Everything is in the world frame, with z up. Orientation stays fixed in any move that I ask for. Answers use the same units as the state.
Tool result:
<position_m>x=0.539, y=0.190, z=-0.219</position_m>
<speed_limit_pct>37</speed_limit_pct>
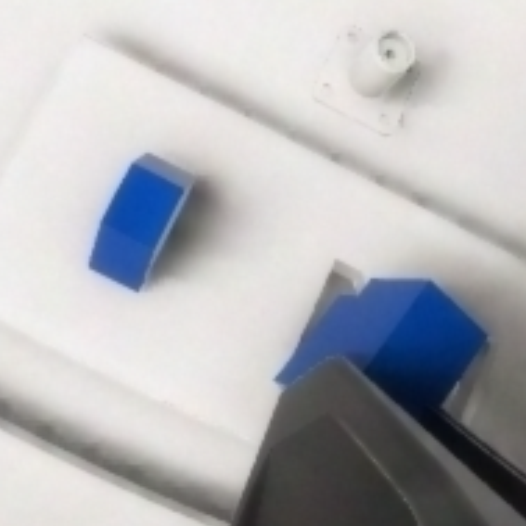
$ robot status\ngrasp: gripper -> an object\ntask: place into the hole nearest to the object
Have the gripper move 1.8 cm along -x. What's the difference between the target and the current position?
x=-0.018, y=0.000, z=0.000
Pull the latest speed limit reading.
37%
